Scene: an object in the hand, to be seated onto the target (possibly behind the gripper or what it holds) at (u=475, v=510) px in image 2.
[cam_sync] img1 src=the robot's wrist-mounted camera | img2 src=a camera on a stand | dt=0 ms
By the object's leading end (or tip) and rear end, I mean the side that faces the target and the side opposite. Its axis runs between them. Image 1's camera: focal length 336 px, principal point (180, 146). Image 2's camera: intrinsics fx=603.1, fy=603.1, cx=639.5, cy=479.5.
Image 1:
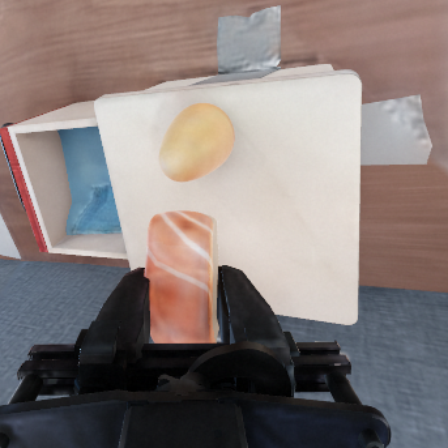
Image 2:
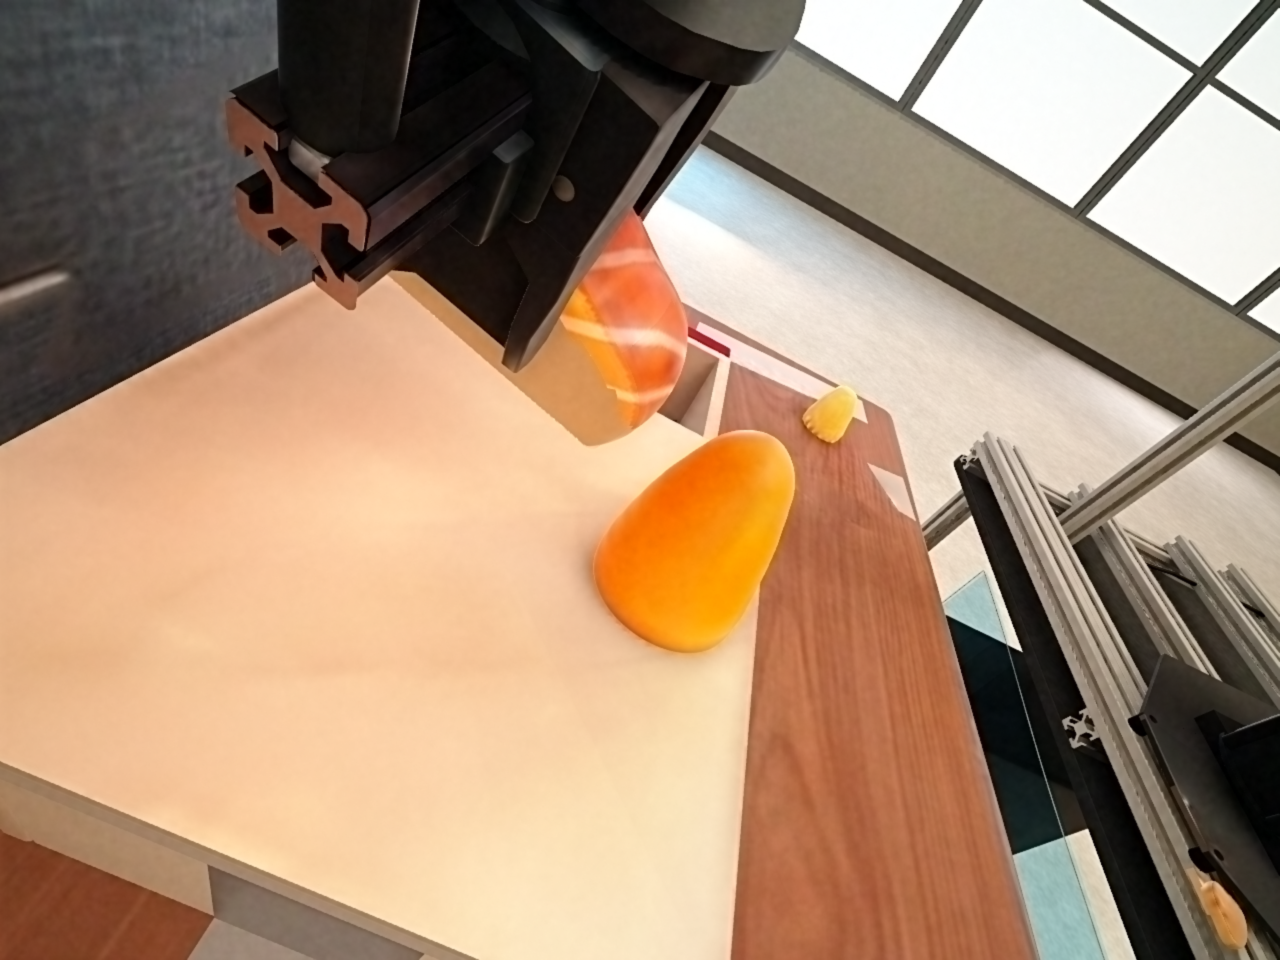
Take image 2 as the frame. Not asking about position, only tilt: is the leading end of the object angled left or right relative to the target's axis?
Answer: left
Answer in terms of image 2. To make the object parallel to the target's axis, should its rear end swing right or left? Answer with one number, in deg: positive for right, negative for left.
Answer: -16
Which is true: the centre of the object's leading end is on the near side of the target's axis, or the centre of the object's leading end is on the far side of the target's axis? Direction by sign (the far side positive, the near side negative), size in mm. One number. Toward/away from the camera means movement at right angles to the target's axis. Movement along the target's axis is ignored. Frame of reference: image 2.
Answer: +6.7
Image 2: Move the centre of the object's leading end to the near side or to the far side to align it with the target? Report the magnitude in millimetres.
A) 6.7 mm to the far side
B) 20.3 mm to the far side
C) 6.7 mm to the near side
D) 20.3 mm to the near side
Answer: C
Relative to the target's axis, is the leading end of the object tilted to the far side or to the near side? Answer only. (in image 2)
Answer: far side
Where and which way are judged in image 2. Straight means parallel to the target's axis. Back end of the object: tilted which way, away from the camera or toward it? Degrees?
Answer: Toward the camera, 11°
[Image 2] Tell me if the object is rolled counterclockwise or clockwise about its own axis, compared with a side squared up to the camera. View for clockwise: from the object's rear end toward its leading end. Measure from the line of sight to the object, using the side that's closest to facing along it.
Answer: clockwise
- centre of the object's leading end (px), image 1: (189, 266)
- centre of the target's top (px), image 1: (221, 210)
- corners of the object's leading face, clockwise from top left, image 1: (158, 211), (217, 212), (221, 323), (163, 317)
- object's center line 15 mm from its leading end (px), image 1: (181, 278)
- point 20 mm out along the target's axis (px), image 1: (212, 228)
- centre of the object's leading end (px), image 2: (518, 321)
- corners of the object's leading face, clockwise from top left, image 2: (344, 246), (442, 186), (643, 376), (596, 463)
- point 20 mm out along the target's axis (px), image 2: (499, 447)
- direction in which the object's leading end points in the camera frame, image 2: [-0.63, 0.42, 0.66]
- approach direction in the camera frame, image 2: [-0.41, 0.67, 0.62]
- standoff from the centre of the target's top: 44.4 mm
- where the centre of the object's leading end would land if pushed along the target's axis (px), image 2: (462, 483)
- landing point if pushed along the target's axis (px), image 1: (213, 218)
